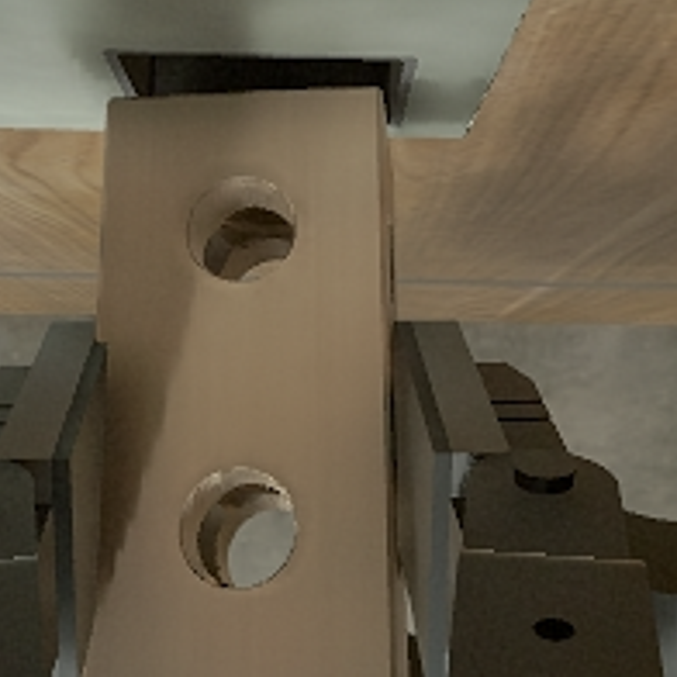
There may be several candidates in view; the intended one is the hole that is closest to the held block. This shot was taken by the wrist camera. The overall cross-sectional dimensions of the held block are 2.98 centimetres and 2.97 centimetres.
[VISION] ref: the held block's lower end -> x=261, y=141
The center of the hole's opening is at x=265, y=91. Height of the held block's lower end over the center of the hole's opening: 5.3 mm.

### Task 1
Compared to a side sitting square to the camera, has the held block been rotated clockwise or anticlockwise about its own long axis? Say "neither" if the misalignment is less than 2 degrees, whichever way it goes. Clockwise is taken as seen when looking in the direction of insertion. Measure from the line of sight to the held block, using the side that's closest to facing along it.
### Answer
anticlockwise

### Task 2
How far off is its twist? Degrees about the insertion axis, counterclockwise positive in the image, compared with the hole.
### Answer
+6

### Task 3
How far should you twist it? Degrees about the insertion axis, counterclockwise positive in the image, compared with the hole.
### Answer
-6

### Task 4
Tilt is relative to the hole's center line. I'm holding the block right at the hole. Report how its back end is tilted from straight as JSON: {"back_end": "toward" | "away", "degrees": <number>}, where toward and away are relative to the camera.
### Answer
{"back_end": "toward", "degrees": 10}

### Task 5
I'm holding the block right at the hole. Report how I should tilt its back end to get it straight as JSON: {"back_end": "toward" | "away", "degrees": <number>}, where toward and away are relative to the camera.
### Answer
{"back_end": "away", "degrees": 10}

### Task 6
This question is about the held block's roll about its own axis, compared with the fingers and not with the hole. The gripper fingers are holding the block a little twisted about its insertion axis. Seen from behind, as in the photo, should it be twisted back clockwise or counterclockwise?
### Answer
Clockwise

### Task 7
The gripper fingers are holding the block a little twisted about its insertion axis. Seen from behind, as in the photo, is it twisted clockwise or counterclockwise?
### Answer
Counterclockwise

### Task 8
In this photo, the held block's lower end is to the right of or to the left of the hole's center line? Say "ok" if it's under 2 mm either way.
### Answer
ok

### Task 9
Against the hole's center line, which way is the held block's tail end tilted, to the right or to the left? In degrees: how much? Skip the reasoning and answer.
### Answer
right, 1 degree

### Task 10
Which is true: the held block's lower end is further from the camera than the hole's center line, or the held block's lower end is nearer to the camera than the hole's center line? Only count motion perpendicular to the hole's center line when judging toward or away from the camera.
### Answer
further

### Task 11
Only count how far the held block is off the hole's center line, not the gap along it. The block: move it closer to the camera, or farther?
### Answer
Closer

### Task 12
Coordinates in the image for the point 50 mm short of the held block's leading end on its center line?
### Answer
x=258, y=585

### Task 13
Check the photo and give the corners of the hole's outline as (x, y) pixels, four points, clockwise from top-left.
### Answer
x=115, y=53, x=405, y=60, x=390, y=124, x=148, y=118

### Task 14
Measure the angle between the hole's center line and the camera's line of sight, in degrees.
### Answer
76 degrees

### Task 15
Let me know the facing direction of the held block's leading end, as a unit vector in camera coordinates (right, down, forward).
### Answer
[-0.02, -0.94, 0.35]

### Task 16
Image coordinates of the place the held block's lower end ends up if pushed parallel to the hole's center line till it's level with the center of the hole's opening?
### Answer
x=262, y=97

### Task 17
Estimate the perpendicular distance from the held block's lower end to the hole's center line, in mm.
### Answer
2.5 mm
